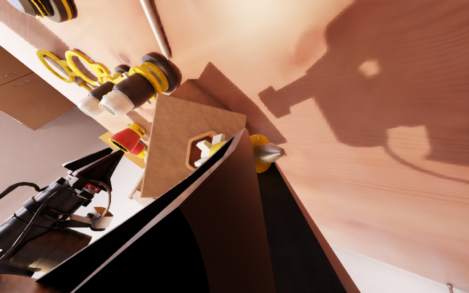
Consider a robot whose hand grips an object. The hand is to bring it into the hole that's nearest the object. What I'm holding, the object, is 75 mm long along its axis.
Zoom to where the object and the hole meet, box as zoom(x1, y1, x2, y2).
zoom(160, 80, 290, 210)
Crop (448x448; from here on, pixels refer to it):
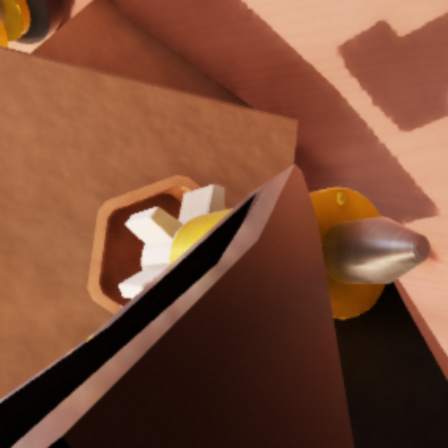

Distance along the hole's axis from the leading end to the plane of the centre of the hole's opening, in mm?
Can't tell exactly from nearly end-on: roughly 4 to 18 mm. A look from the side would help.

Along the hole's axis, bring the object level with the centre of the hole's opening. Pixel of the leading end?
(171, 260)

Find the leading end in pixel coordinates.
(181, 261)

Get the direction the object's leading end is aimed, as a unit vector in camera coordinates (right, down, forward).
[-0.52, 0.08, 0.85]

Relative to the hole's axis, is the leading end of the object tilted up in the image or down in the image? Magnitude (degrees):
2.5° down

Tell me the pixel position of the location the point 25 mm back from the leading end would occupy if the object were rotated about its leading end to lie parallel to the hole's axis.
(212, 264)

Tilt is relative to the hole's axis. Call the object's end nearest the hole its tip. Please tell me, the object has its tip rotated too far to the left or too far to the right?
Too far to the left.

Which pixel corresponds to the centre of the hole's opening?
(172, 258)
